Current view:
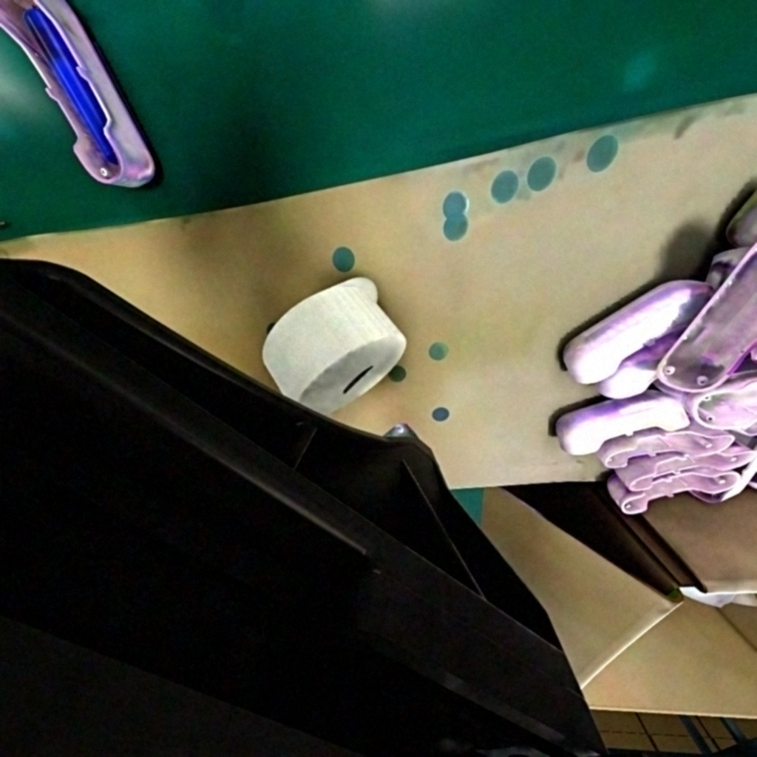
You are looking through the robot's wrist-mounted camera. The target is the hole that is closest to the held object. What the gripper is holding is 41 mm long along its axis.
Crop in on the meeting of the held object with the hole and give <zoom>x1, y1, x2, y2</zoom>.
<zoom>310, 350, 430, 470</zoom>
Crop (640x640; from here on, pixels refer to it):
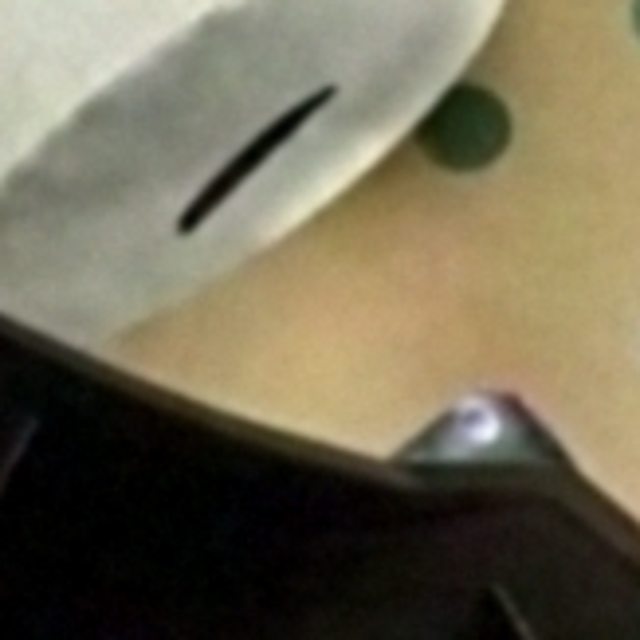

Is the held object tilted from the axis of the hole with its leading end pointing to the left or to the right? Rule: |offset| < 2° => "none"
none

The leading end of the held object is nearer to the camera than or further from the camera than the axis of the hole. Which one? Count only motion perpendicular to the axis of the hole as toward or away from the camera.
Further

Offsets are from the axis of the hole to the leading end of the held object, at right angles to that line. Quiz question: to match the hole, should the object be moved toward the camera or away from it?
Toward it

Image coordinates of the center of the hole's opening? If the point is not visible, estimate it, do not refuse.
(243, 165)

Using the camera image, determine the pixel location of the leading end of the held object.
(427, 426)

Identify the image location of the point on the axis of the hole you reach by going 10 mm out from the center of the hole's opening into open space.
(297, 239)

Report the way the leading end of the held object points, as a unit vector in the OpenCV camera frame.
[-0.59, -0.77, 0.23]

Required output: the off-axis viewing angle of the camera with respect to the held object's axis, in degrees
88

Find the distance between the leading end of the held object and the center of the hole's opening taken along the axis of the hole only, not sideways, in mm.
32.9

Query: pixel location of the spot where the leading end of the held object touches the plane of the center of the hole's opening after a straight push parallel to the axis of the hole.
(246, 175)

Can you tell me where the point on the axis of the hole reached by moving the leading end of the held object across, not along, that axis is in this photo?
(429, 422)

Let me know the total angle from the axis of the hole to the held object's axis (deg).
1
